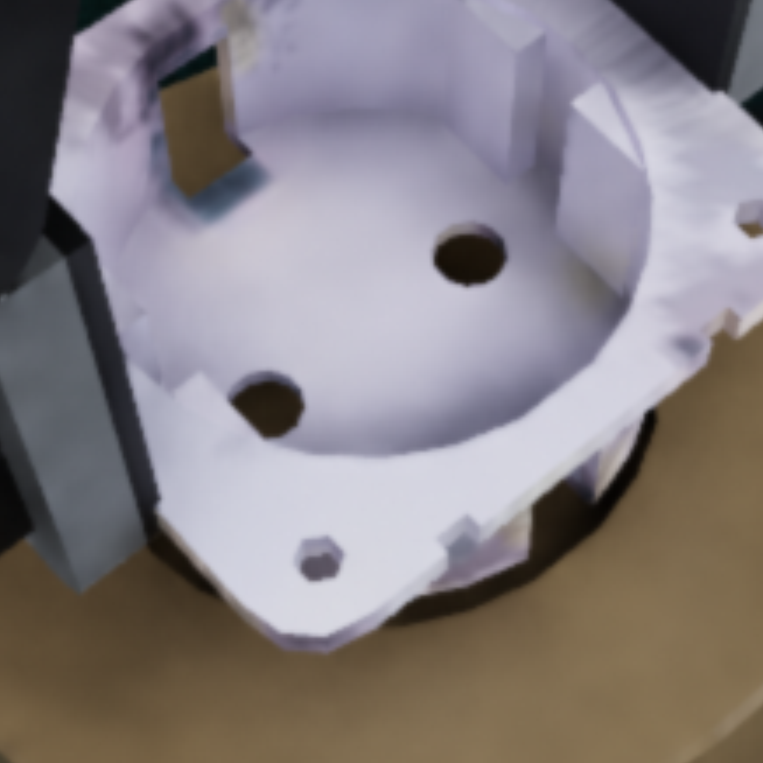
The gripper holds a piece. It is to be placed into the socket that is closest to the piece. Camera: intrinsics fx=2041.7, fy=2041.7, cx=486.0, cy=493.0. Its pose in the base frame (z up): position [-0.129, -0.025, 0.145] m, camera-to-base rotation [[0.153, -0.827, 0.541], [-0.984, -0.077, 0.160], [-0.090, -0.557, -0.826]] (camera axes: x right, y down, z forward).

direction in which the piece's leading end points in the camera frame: [-0.03, 0.42, 0.91]
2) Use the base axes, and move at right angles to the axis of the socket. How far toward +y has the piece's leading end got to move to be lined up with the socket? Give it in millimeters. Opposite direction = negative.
0.2
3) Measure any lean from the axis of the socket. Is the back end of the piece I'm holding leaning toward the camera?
Yes.
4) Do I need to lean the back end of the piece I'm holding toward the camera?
No.
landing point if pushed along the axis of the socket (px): (380, 387)
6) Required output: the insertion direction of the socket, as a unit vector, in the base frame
[0.00, 0.00, -1.00]
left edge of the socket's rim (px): (100, 446)
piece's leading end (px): (369, 339)
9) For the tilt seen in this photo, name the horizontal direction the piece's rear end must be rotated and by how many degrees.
Left, 5.1°
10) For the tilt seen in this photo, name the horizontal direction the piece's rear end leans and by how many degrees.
Right, 5.1°
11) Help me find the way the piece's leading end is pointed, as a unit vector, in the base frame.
[0.14, 0.15, -0.98]
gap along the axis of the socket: 5.8 mm
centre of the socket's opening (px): (378, 385)
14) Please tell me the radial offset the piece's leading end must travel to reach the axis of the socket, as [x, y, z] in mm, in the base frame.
[0.2, 0.2, 0.0]
